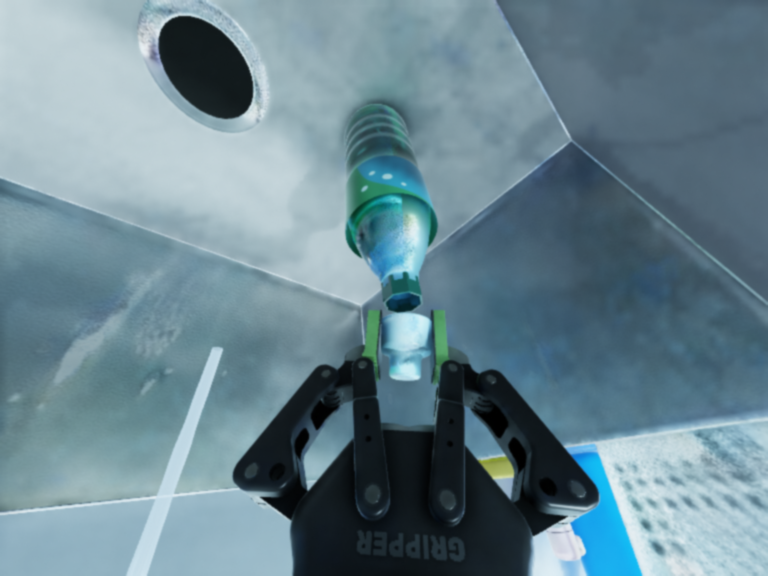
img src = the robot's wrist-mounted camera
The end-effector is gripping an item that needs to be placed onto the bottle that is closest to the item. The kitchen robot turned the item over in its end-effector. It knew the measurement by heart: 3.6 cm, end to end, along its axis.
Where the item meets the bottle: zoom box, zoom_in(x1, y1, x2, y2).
zoom_in(330, 280, 470, 420)
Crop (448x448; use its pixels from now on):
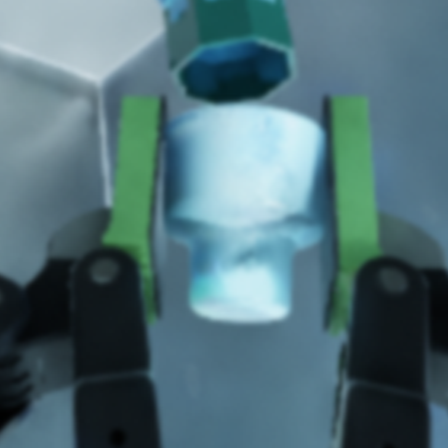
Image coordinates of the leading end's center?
(243, 135)
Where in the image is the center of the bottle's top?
(234, 74)
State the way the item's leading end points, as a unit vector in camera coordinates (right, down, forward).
[0.06, -0.87, 0.50]
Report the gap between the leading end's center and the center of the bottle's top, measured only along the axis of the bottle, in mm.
16.3
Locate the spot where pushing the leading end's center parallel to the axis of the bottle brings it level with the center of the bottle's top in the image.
(232, 70)
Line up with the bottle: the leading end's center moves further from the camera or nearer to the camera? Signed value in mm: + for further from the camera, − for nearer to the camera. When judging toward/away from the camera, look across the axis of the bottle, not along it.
1.6
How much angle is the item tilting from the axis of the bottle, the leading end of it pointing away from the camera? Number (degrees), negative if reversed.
-5
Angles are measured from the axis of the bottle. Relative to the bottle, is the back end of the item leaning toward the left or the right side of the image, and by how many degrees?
Toward the left side, 10 degrees
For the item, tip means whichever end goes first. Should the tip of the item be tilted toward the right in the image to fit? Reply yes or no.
no
